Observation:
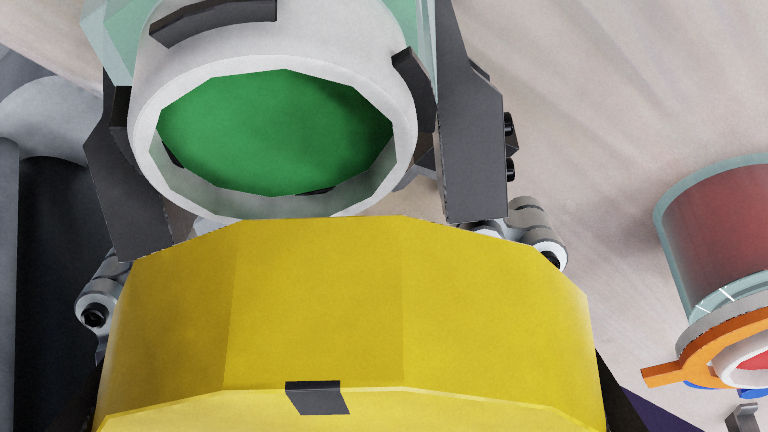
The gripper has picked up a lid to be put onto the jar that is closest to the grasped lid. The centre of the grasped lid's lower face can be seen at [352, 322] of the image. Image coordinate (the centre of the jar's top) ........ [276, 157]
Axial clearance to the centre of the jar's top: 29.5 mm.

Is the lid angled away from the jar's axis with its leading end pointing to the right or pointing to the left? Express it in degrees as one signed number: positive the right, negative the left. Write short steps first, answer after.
Leading end at [352, 322]
10 mm back along its center line: [351, 394]
If it were straight, that would be at [357, 392]
The difference has a component of 5.7 px to the left
At about 7.62 px/mm, that's 5.7 / 7.62 = 0.7 mm
Its rear end leans asin(0.7 / 10) = 4° that way, so its leading end points to the right
Answer: +4
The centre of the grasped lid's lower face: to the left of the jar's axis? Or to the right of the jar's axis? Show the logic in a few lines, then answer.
Leading end at [352, 322], jar at [276, 157]
Gap along the axis ≈ 29.5 mm
Pushed straight on, it lands at [341, 155]
Its miss has a component of 65.1 px to the right
Scale that way ≈ 6.26 px/mm
Offset = 65.1 / 6.26 = 10.4 mm
Answer: right
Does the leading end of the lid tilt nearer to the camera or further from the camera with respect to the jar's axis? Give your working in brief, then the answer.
If it were straight, the lid would be seen about 65° from end-on
It's seen about 69° from end-on
Its rear end leans 69 - 65 = 4° further from the camera, so its leading end points nearer to the camera
Answer: nearer
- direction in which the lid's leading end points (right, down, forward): [0.00, -0.87, 0.49]
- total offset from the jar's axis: 10.4 mm
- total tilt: 6°
